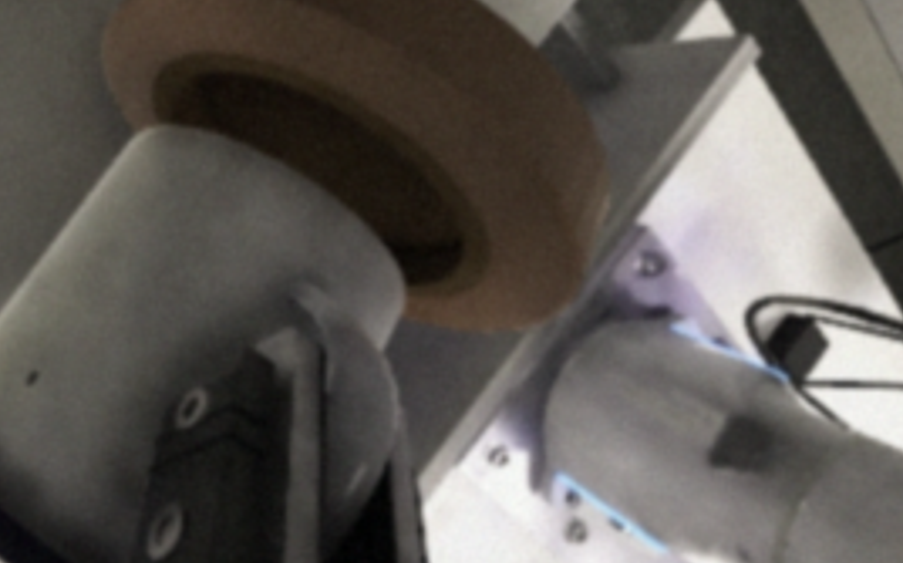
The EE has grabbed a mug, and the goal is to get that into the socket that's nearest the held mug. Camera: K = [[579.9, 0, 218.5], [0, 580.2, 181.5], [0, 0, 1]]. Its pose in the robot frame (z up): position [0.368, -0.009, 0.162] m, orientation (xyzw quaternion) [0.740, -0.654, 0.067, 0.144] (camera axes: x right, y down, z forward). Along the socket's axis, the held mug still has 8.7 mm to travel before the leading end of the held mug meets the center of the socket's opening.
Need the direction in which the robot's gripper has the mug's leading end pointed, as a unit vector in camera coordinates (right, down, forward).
[0.53, -0.79, 0.32]
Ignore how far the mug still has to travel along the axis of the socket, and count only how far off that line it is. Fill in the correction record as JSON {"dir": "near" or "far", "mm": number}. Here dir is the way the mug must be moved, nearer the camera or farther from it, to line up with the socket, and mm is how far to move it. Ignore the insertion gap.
{"dir": "near", "mm": 6.9}
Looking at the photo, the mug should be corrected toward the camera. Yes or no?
Yes
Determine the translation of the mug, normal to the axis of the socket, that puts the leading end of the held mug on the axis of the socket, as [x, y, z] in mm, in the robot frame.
[1.5, -1.6, 7.6]
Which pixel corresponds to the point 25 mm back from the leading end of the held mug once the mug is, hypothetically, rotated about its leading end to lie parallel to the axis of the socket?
[215, 295]
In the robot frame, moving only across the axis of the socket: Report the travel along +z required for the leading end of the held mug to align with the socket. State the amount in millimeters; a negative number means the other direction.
7.6
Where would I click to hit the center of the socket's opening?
[301, 190]
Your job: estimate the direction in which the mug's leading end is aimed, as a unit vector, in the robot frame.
[0.82, -0.51, -0.25]
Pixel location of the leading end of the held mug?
[266, 216]
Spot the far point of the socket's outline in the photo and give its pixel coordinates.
[271, 234]
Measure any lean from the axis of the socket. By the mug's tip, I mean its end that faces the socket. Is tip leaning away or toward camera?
toward
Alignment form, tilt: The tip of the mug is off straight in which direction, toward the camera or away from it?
The tip is off straight by 1.9° toward the camera.
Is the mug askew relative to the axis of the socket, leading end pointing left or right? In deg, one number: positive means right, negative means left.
-1.3
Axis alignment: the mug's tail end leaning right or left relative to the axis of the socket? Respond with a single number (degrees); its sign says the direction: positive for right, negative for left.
1.3
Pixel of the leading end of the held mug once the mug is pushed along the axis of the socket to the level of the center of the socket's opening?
[283, 191]
